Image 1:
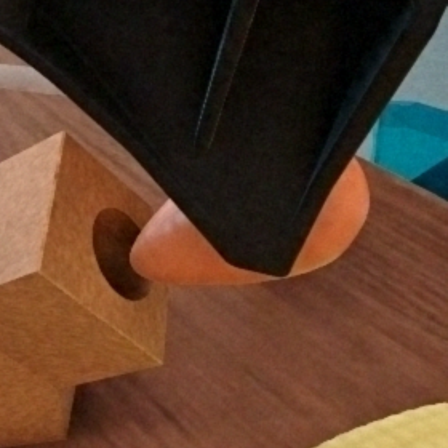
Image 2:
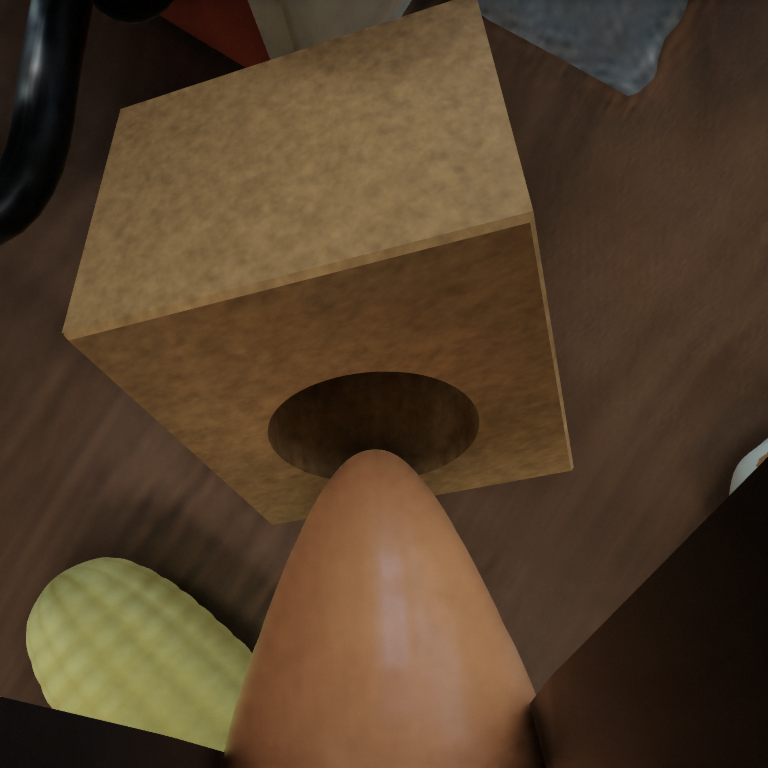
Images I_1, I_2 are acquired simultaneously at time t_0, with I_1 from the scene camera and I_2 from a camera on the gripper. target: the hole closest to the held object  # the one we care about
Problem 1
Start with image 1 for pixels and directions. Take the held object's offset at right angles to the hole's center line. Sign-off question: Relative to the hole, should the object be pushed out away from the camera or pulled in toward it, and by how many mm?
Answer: In toward the camera, 1.8 mm

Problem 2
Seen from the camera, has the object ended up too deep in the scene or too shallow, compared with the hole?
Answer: Too deep

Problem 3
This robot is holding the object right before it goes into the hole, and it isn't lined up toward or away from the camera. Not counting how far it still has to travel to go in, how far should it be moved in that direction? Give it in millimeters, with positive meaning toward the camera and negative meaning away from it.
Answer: +1.8 mm

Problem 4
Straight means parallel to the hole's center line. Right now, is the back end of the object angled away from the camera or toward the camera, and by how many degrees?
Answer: Toward the camera, 2 degrees

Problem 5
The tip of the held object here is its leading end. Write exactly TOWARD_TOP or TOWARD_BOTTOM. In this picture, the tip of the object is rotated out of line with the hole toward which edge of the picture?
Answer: TOWARD_BOTTOM

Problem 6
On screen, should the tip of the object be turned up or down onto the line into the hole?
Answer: up

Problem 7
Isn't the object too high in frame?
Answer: No

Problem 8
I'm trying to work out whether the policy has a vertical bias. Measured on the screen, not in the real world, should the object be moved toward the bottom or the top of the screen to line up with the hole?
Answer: Top

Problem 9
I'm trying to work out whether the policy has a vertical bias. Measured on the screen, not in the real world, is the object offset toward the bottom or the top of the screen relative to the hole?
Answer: Bottom
